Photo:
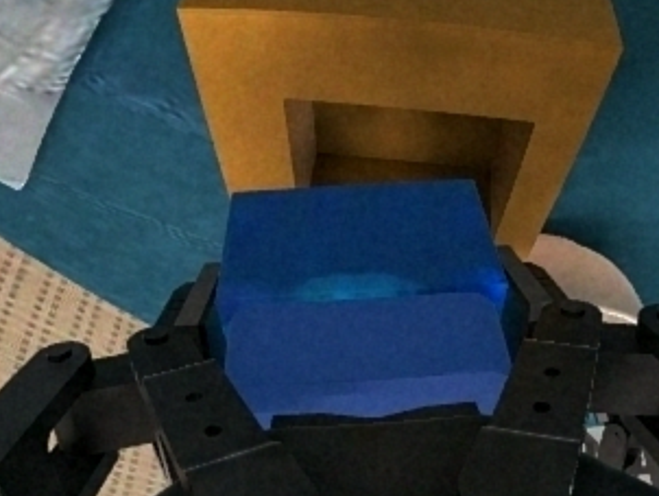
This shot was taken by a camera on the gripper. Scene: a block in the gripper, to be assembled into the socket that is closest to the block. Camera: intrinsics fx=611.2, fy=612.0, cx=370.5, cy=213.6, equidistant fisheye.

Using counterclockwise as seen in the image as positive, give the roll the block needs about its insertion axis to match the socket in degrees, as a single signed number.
-2
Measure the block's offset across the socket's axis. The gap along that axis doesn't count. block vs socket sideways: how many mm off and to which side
10 mm, left
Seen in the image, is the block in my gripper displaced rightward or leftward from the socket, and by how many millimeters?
Leftward, 10 mm
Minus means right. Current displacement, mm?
10 mm
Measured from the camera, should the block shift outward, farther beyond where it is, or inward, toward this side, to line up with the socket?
Inward
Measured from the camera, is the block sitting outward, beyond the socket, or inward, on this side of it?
Outward
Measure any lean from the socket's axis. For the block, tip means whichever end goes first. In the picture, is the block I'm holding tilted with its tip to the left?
Yes
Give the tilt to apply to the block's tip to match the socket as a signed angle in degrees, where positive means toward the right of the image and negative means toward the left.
+9°
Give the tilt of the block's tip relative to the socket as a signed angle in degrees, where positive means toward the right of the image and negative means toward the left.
-9°
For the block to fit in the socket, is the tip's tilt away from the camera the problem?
Yes
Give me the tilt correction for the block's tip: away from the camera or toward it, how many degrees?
Toward the camera, 19°
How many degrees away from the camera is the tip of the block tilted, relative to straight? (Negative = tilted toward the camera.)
19°
